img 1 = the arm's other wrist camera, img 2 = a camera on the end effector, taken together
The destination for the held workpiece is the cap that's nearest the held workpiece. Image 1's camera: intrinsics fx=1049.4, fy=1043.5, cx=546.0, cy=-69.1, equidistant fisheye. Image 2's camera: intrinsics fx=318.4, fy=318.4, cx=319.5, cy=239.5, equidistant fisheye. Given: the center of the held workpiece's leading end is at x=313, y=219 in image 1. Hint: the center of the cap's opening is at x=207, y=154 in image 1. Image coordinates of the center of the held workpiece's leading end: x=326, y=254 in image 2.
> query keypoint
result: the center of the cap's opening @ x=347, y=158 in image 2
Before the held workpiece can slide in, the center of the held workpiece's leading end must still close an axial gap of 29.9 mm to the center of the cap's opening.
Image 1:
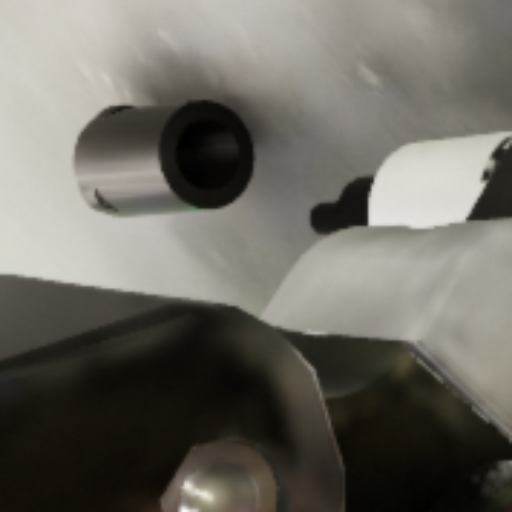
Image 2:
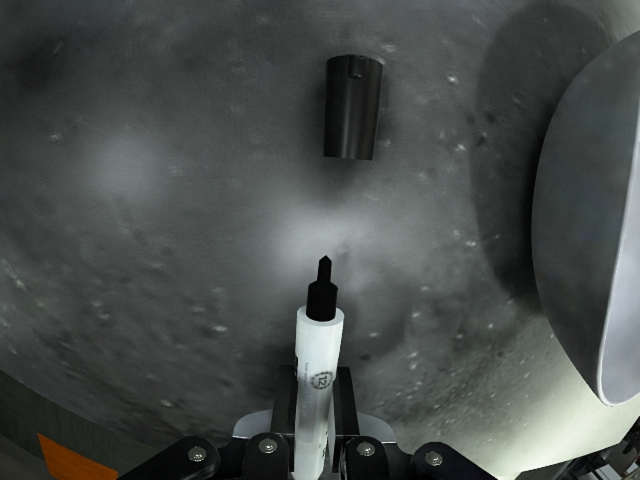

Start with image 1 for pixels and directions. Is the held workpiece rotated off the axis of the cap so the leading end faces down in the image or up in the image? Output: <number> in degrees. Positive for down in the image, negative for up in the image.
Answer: 0.2

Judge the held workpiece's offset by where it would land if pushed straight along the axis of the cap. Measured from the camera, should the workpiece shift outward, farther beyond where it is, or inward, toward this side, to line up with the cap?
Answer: Outward

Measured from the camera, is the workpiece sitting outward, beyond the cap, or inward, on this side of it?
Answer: Inward
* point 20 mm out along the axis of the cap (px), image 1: x=280, y=146
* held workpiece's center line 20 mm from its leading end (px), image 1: x=421, y=215
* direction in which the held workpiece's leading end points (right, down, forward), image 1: [-0.73, 0.22, 0.64]
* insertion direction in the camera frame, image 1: [-0.73, 0.22, 0.65]
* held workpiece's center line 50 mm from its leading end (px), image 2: x=314, y=379
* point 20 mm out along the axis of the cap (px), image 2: x=342, y=219
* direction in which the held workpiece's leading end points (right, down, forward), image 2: [0.08, -0.96, -0.27]
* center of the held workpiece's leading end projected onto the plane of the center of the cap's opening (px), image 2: x=333, y=157
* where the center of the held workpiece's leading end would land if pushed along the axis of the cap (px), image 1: x=198, y=220
